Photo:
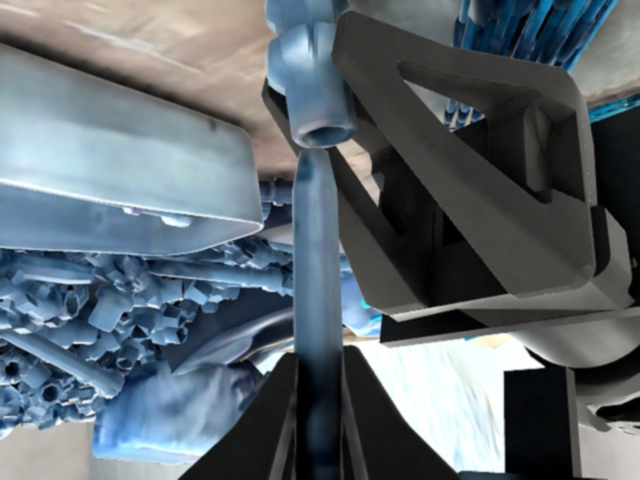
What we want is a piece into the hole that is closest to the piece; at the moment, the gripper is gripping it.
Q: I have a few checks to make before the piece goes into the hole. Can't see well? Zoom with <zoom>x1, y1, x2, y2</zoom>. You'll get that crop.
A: <zoom>120, 100, 390, 370</zoom>
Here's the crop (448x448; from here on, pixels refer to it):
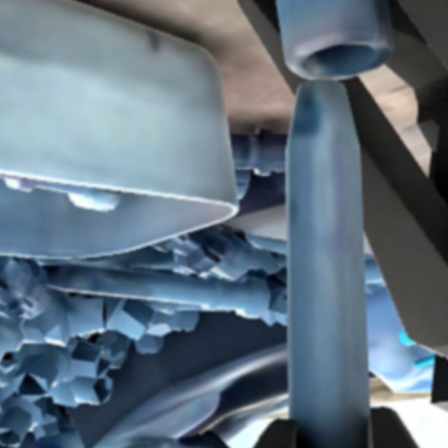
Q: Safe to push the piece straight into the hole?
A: No. Swing the piece's tail end 6° to the right, pivoting on its leading end. Move the piece 0.003 m to the right and 0.004 m toward the viewer. Then push it straight in.
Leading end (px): [321, 87]
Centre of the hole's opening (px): [340, 60]
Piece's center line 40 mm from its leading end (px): [328, 374]
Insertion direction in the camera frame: [-0.14, -0.97, 0.20]
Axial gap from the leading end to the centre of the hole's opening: 0.002 m
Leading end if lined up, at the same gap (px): [342, 74]
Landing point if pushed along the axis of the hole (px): [318, 73]
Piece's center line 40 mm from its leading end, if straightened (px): [362, 371]
